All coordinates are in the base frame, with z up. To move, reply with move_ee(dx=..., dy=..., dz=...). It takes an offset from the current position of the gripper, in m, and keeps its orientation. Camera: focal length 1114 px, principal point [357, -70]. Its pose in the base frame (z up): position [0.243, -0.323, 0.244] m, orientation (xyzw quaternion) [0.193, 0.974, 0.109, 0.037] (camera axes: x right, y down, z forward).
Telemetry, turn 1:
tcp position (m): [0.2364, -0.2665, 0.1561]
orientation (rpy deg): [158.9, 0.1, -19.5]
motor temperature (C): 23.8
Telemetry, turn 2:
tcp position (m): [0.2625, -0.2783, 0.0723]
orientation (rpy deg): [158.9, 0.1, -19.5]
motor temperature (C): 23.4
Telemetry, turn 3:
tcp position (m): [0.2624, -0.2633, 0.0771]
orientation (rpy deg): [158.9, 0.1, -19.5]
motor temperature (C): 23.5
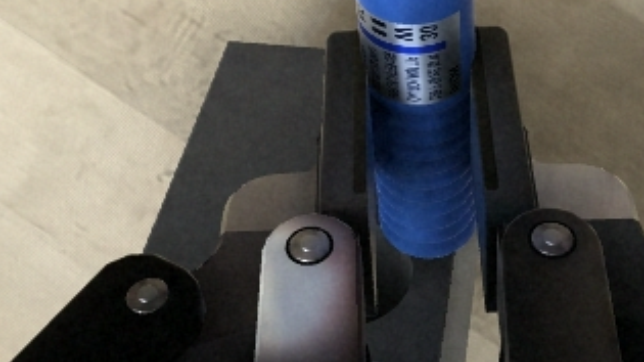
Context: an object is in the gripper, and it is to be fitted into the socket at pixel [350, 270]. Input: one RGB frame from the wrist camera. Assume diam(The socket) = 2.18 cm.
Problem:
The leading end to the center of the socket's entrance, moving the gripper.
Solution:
move_ee(dx=0.0169, dy=0.0058, dz=-0.0030)
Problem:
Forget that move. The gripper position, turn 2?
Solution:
[0.2625, -0.2783, 0.0723]
